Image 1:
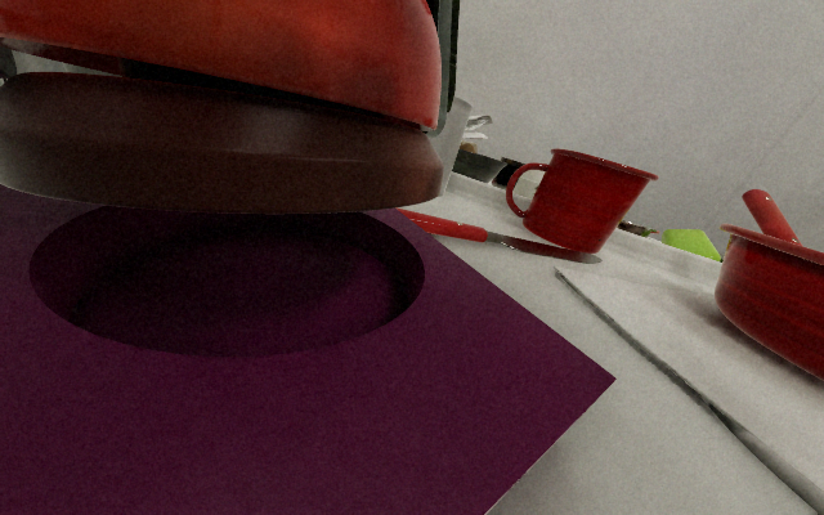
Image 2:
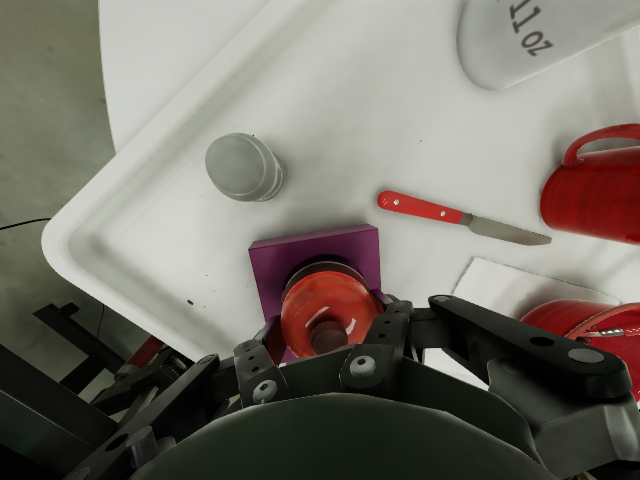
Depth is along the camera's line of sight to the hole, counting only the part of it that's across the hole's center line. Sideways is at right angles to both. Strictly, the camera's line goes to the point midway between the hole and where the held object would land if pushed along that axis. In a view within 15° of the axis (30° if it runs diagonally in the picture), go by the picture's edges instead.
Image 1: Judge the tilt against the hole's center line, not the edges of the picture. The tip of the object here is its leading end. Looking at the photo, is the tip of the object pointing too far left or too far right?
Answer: It's pointing too far right.
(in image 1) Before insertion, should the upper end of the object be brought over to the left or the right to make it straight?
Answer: right
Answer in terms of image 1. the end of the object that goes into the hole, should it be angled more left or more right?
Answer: left
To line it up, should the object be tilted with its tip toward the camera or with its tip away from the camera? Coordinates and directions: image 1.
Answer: Tilt it 7° with its tip away from the camera.
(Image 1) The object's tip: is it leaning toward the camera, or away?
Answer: toward
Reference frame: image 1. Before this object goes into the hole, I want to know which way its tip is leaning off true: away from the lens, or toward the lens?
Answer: Toward the lens
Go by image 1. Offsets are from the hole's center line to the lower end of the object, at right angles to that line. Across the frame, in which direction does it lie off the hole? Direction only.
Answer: left
